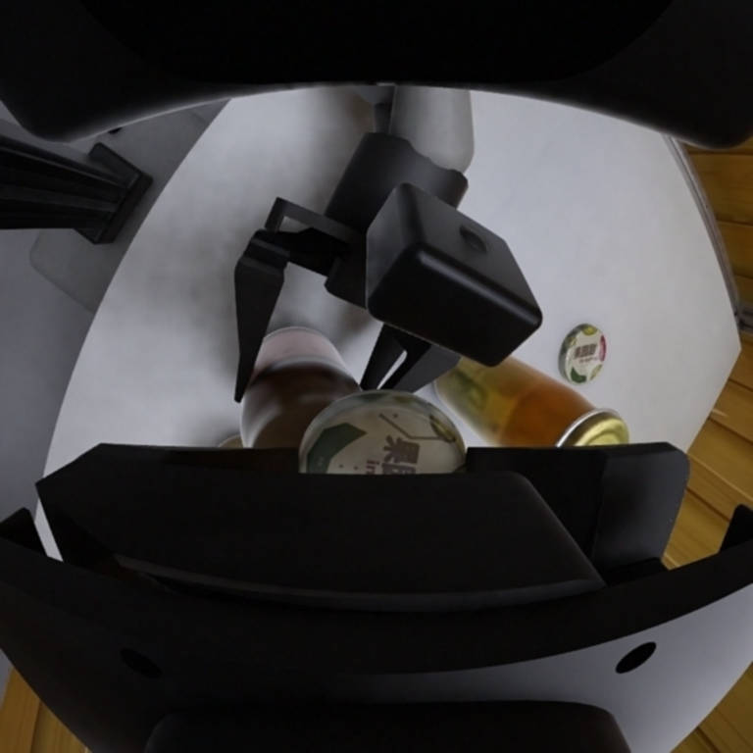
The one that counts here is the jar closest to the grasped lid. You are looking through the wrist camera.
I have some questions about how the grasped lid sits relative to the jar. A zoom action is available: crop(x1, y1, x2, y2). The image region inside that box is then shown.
crop(110, 200, 500, 590)
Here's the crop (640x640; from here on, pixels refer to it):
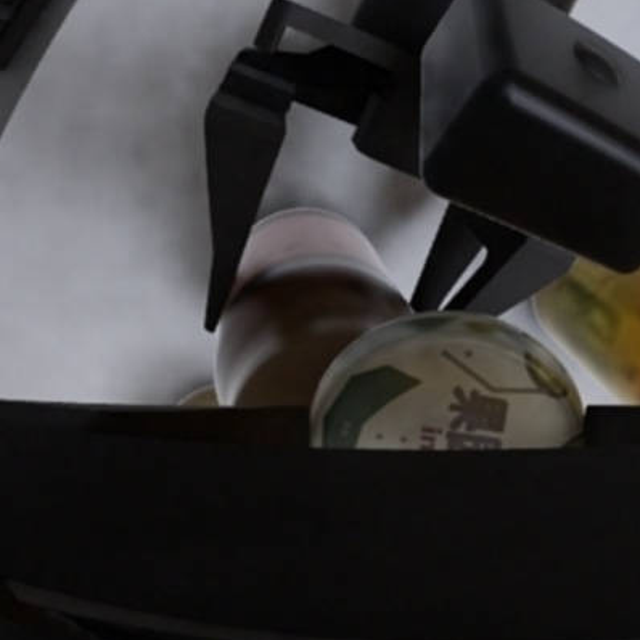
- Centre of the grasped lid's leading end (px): (447, 439)
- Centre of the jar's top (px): (340, 443)
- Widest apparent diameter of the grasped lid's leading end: 273 px
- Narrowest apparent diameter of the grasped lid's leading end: 236 px
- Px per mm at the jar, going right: 4.1
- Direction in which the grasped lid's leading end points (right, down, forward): [0.01, -0.29, 0.96]
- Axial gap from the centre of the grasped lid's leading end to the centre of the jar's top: 18.4 mm
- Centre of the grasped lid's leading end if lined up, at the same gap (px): (353, 490)
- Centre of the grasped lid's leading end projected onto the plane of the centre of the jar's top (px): (425, 397)
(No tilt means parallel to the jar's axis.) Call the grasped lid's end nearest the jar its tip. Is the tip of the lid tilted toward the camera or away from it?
away
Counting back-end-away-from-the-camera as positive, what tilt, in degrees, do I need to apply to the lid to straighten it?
9 degrees
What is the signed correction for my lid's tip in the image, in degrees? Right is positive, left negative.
-15°
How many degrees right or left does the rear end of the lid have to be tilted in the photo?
15° right.
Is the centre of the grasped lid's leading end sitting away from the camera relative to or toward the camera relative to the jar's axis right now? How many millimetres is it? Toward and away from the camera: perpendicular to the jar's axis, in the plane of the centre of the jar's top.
Toward, 3.9 mm
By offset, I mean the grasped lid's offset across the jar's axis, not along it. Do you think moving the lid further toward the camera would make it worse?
Yes
